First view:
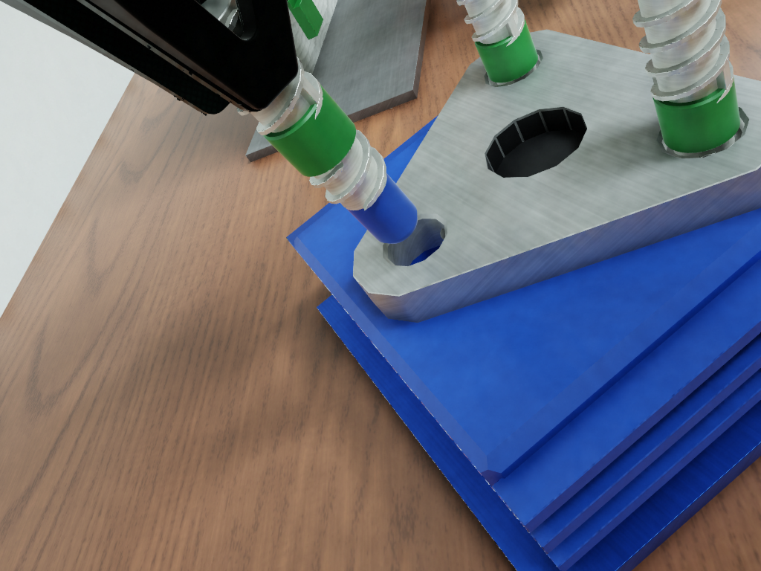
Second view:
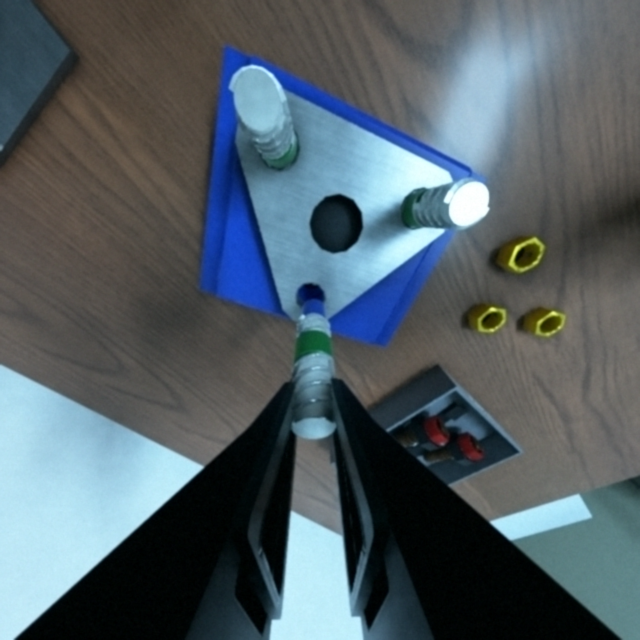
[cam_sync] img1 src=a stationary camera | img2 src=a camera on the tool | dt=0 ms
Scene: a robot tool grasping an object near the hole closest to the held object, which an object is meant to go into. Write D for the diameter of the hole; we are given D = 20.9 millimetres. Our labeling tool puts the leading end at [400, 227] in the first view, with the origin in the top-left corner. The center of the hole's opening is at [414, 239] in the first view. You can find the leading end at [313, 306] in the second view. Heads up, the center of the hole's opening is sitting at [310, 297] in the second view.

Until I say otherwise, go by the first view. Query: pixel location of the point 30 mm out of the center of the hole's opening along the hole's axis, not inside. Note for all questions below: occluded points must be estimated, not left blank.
[371, 172]
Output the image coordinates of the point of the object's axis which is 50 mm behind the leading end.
[301, 121]
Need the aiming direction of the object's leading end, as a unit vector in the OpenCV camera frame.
[0.54, 0.50, 0.68]
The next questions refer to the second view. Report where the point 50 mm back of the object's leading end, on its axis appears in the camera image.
[313, 358]
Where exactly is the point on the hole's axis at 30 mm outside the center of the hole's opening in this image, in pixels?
[309, 314]
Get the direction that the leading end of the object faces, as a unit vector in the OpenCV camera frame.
[-0.02, -0.58, 0.81]
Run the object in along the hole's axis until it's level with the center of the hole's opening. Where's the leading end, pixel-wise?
[313, 301]
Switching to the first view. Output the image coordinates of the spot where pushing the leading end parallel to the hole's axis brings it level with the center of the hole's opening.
[413, 248]
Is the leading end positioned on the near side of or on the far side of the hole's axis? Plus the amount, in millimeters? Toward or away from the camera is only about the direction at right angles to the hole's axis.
Near side, 3.9 mm
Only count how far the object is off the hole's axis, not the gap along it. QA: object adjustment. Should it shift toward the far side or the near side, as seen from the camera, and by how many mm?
Far side, 3.9 mm
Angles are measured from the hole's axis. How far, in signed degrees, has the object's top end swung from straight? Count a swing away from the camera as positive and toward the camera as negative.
-5°
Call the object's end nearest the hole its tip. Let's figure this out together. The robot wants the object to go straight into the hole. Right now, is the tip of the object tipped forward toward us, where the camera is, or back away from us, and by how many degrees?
Back away from us, 5 degrees.
